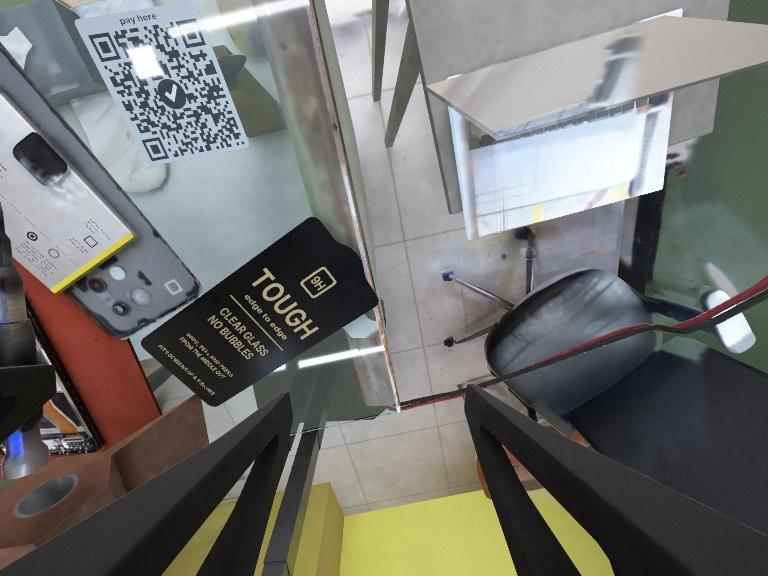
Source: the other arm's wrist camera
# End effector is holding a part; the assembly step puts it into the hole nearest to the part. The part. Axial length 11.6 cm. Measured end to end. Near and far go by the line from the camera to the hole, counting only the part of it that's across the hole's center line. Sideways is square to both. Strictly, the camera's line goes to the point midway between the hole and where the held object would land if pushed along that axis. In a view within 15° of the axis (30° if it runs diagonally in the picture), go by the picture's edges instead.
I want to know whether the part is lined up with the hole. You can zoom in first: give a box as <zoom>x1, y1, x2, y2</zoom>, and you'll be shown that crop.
<zoom>0, 396, 180, 576</zoom>
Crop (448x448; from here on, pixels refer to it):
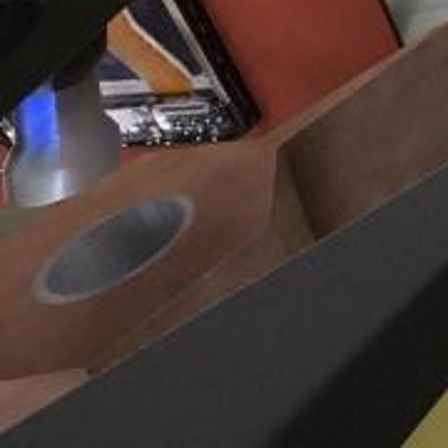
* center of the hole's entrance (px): (118, 245)
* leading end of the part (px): (67, 179)
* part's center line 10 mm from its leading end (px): (61, 129)
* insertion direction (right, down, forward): [-0.09, 0.94, 0.32]
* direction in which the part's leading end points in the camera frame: [-0.10, 0.99, 0.14]
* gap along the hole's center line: 21.1 mm
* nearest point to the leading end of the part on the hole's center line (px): (78, 166)
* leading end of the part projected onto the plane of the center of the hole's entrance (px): (108, 258)
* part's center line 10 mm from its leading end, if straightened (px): (45, 138)
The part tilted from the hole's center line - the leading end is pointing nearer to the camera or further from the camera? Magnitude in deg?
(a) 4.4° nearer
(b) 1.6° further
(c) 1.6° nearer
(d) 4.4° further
a
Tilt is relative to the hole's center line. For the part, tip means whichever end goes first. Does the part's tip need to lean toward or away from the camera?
It needs to lean away from the camera.
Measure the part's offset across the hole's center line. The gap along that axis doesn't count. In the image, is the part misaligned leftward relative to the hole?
Yes
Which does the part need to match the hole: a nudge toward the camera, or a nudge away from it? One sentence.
It needs a nudge away from the camera.
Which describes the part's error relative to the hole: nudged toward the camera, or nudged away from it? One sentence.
It's nudged toward the camera.
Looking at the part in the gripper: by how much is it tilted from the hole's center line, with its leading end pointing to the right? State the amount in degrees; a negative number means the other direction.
-9.7
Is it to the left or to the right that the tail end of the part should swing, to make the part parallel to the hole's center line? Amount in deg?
9.7° left
